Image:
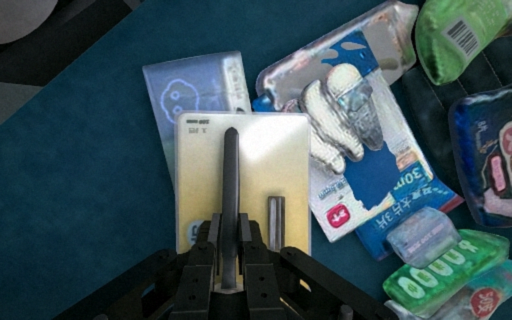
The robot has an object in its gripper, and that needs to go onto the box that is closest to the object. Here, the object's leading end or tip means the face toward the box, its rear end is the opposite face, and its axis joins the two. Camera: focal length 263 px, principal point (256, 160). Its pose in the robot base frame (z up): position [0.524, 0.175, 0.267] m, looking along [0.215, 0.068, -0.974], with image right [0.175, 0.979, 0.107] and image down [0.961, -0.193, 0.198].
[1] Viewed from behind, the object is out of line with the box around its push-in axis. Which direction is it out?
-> Clockwise
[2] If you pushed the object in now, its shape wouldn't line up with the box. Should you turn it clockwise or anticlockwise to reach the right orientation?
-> Turn it anticlockwise.
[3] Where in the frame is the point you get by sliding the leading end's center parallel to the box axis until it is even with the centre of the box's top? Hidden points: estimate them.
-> (241, 219)
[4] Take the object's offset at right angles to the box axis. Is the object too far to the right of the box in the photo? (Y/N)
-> Y
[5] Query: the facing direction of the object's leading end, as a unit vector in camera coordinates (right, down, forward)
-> [-0.09, 0.01, 1.00]
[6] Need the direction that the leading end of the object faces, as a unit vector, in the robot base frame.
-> [0.20, -0.02, -0.98]
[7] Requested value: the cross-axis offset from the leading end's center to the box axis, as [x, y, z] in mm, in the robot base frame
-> [-0.6, -12.3, 0.0]
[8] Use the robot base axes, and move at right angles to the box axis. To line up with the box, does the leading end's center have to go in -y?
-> Yes
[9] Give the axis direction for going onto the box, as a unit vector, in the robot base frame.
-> [0.00, 0.00, -1.00]
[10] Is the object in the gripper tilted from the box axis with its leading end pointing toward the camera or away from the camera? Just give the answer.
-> Away
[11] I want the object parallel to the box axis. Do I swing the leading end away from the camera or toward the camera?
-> Toward
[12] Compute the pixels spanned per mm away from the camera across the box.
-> 1.1
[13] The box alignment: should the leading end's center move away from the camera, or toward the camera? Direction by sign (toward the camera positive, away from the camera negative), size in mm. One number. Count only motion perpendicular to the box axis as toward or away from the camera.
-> -1.1
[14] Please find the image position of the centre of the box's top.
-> (227, 221)
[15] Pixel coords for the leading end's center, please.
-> (244, 243)
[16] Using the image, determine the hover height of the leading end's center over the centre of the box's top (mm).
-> 41.6 mm
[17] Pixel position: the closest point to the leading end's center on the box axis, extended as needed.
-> (227, 246)
